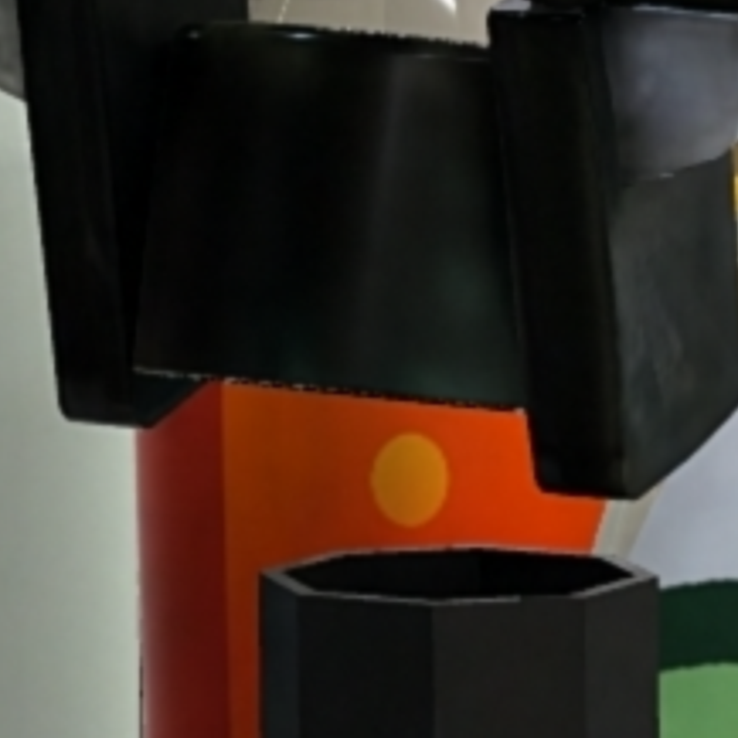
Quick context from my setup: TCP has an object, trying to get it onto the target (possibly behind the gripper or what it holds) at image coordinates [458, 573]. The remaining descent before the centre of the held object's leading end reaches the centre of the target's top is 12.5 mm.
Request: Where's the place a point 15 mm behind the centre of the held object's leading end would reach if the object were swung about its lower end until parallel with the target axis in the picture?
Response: (364, 191)
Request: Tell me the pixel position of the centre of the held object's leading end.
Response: (366, 398)
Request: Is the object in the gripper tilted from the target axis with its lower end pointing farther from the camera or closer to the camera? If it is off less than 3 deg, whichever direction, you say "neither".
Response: Closer
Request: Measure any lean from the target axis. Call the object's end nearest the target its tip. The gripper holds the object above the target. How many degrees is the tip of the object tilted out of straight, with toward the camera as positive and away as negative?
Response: +7°
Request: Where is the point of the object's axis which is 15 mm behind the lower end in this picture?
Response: (389, 191)
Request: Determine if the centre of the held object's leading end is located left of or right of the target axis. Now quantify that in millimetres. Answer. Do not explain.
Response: 6.6 mm left
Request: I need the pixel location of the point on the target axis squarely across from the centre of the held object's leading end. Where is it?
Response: (457, 402)
